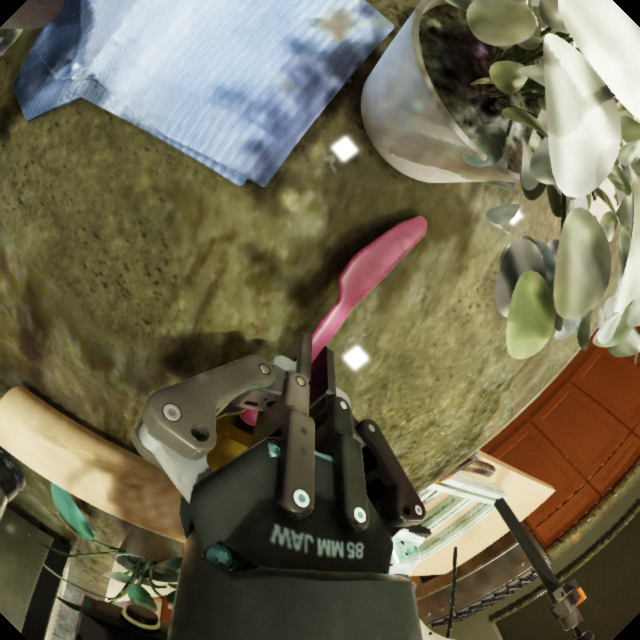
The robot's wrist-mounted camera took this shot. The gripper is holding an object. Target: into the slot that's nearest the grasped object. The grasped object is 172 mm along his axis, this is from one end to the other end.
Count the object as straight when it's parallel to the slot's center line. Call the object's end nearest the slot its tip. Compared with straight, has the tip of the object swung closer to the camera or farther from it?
closer
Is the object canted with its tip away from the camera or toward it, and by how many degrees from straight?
Tip toward the camera, 13.3°
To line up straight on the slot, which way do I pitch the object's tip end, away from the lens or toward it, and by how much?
Away from the lens, 13.3°
